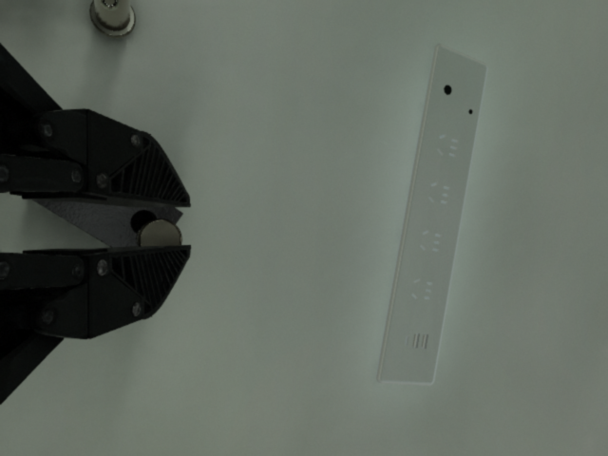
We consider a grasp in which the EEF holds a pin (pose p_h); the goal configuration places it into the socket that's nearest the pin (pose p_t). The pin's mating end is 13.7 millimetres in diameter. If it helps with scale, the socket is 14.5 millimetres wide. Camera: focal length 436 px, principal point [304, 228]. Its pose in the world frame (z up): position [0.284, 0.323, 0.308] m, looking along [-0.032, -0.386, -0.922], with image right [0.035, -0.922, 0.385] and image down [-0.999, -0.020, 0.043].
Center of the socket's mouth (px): [144, 222]
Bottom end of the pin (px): [148, 238]
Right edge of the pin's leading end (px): [161, 238]
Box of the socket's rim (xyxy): [130, 210, 157, 235]
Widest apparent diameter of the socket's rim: 27 px
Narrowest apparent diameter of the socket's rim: 26 px
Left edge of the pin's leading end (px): [135, 238]
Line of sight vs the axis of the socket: 3 degrees
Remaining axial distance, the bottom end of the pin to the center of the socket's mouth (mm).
Hard to tell from nearly end-on: roughly 0 to 26 mm. A side view would help.
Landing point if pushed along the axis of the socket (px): [148, 238]
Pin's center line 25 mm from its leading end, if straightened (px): [151, 241]
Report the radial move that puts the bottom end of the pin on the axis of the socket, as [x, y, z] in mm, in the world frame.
[8.6, 2.5, 0.0]
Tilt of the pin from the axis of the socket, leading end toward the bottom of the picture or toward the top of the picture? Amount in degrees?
3 degrees down
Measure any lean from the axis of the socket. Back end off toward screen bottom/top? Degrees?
Toward screen top, 3°
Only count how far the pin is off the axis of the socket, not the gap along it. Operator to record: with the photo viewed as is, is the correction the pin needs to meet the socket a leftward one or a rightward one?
Leftward
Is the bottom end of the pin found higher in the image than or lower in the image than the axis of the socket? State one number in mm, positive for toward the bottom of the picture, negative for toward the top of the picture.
8.7
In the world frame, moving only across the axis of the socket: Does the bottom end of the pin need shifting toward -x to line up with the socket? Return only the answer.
No
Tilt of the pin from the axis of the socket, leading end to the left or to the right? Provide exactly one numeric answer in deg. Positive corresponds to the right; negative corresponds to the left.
-1
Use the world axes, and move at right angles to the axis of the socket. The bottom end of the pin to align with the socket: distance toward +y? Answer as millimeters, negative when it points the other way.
2.5
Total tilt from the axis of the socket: 4 degrees
